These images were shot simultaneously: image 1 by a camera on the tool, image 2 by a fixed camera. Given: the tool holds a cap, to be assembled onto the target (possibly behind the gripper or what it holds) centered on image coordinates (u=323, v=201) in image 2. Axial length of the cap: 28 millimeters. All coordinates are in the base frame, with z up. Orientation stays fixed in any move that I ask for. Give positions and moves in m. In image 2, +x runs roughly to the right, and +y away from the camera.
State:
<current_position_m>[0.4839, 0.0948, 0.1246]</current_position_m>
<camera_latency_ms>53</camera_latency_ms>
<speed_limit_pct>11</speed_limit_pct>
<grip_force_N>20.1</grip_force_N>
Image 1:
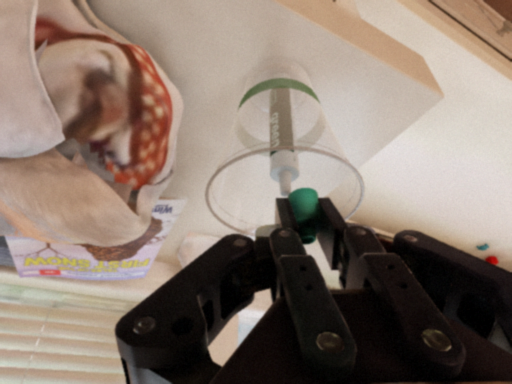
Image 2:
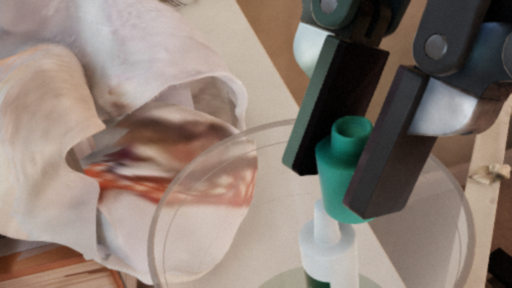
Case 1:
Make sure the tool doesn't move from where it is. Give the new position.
[0.4839, 0.0948, 0.1246]
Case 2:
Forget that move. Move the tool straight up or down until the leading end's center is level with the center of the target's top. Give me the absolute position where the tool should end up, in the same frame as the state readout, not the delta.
[0.4839, 0.0948, 0.1217]
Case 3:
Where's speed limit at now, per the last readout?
11%
